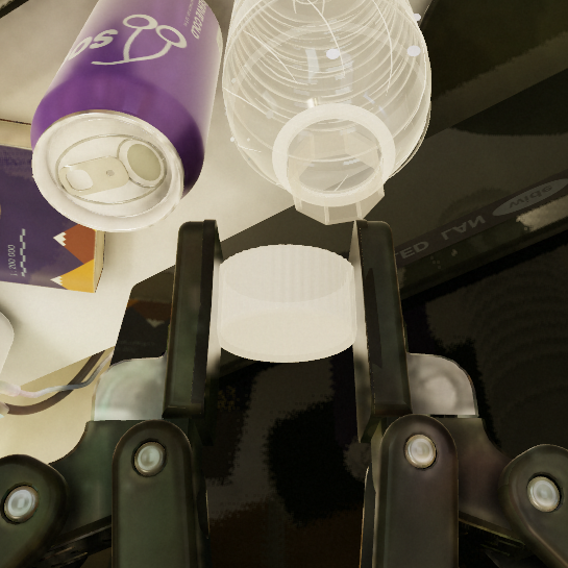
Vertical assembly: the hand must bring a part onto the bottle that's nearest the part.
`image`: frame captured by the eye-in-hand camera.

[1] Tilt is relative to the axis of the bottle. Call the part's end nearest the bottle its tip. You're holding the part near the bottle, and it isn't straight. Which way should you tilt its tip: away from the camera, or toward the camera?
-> away
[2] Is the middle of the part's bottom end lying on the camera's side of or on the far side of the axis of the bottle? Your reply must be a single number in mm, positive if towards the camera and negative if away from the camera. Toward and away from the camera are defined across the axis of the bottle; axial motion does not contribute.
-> 1
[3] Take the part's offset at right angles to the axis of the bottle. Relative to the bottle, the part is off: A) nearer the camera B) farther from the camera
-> A
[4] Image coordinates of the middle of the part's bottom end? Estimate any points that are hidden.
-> [286, 277]
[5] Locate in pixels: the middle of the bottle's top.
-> [337, 188]
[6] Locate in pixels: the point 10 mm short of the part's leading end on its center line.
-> [286, 323]
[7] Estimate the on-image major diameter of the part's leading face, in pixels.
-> 141 px
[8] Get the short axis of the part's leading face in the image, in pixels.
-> 62 px
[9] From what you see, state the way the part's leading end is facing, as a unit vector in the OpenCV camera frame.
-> [-0.02, -0.83, 0.56]
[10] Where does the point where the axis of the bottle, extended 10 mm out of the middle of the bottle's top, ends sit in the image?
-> [340, 214]
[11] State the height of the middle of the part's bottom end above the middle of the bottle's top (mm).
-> 30 mm
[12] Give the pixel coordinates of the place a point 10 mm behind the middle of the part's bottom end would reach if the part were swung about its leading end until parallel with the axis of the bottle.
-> [286, 314]
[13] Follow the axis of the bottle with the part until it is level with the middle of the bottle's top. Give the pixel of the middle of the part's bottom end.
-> [286, 188]
